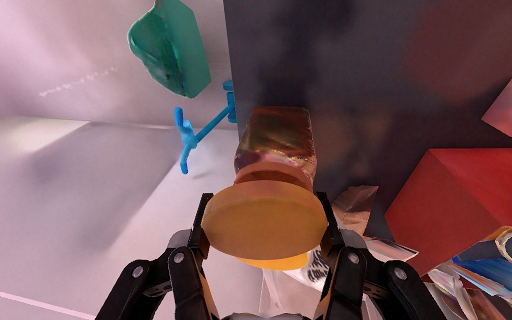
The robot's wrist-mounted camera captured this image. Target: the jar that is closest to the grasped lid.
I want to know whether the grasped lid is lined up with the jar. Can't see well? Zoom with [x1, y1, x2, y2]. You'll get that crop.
[170, 60, 430, 320]
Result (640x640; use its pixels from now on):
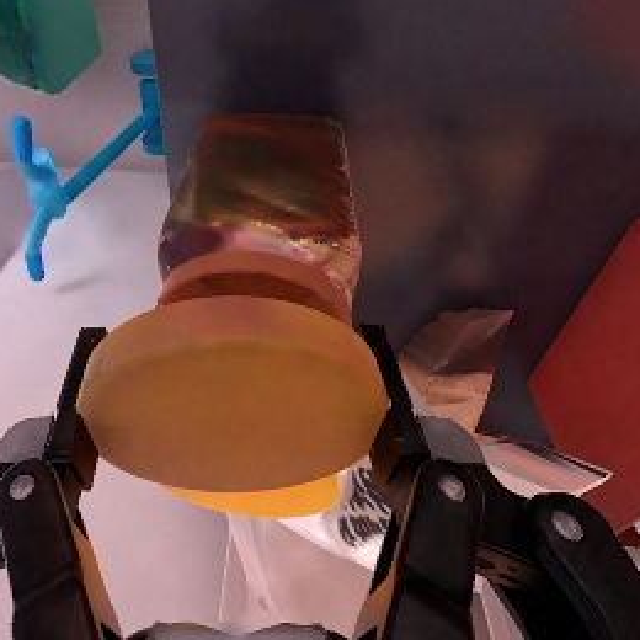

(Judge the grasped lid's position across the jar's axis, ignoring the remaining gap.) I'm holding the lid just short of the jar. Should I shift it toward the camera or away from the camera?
I should shift it away from the camera.

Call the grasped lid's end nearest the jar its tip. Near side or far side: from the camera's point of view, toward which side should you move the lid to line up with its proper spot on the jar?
Far side

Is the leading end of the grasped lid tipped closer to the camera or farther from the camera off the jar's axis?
farther

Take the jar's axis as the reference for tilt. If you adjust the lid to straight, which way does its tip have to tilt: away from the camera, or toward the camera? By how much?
Toward the camera, 2 degrees

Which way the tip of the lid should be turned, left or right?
It should be turned to the right.

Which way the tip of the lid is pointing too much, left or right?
It points too much to the left.
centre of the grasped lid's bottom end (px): [230, 394]
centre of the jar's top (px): [249, 339]
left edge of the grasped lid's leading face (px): [87, 390]
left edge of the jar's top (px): [152, 324]
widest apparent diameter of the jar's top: 203 px
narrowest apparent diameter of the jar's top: 121 px
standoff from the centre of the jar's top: 35.0 mm
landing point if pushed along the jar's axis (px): [243, 298]
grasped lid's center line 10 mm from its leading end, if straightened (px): [225, 430]
